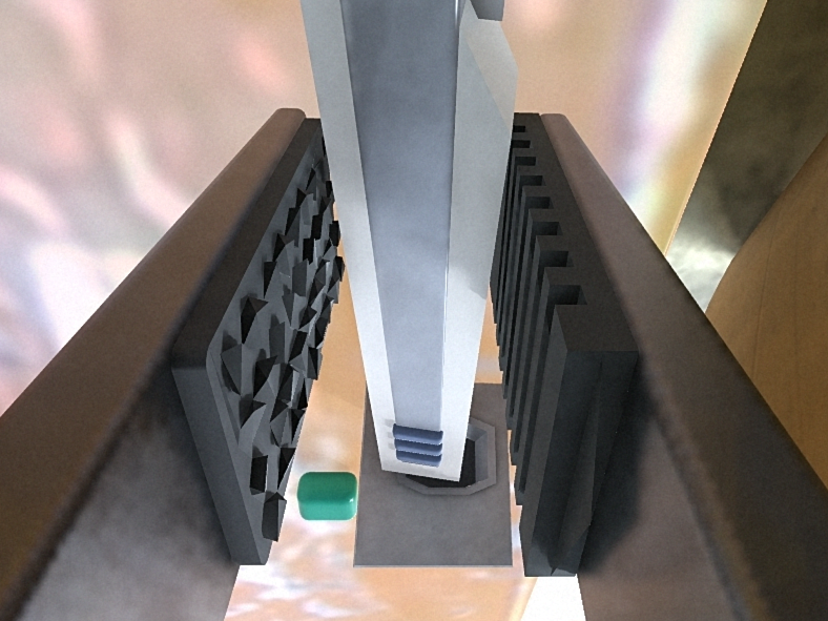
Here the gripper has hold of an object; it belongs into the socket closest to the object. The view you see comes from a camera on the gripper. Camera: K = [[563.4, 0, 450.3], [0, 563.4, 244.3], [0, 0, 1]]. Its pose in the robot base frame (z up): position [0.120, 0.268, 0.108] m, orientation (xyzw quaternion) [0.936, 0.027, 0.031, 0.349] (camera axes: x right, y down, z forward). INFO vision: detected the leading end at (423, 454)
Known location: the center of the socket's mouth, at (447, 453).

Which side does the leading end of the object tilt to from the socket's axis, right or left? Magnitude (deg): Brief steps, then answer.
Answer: Leading end at (423, 454)
50 mm back along its center line: (421, 367)
If it were straight, that would be at (440, 426)
The difference has a component of 19.4 px left
At about 5.74 px/mm, that's 19.4 / 5.74 = 3.4 mm
Its tail end leans asin(3.4 / 50) = 4° that way, so its leading end points right
=> 4 deg right
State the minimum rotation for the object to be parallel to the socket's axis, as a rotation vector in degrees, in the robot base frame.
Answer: [12, 1, -4]
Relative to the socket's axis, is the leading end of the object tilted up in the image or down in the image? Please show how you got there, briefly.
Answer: Leading end at (423, 454)
50 mm back along its center line: (421, 367)
If it were straight, that would be at (440, 426)
The difference has a component of 60.1 px up in the image
At about 5.85 px/mm, that's 60.1 / 5.85 = 10.3 mm
Its tail end leans asin(10.3 / 50) = 12° that way, so its leading end points down in the image
=> down
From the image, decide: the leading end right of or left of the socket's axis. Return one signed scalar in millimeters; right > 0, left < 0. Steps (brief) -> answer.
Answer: Leading end at (423, 454), socket at (447, 453)
Gap along the axis ≈ 4.0 mm
Pushed straight in, it lands at (422, 456)
Its miss has a component of 24.3 px left
Scale that way ≈ 3.89 px/mm
Offset = 24.3 / 3.89 = 6.2 mm
=> -6.2
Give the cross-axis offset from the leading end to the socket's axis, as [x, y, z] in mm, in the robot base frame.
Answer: [6.2, 0.2, -0.6]
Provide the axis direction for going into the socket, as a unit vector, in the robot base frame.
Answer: [-0.02, -0.92, -0.40]
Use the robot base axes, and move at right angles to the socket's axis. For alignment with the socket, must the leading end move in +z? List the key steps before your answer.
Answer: Move right ≈ 6.2 mm, along [1.00, -0.02, 0.00]
Move down in the image ≈ -0.7 mm, along [-0.01, -0.40, 0.92]
z: 6.2 × 0.0 + -0.7 × 0.92 = -0.6 mm
=> no
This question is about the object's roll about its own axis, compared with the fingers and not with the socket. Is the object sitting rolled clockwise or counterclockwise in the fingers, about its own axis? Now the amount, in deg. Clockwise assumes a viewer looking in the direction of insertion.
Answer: 8 deg clockwise
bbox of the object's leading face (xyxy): [382, 429, 464, 481]
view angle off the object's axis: 17 deg
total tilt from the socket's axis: 12 deg
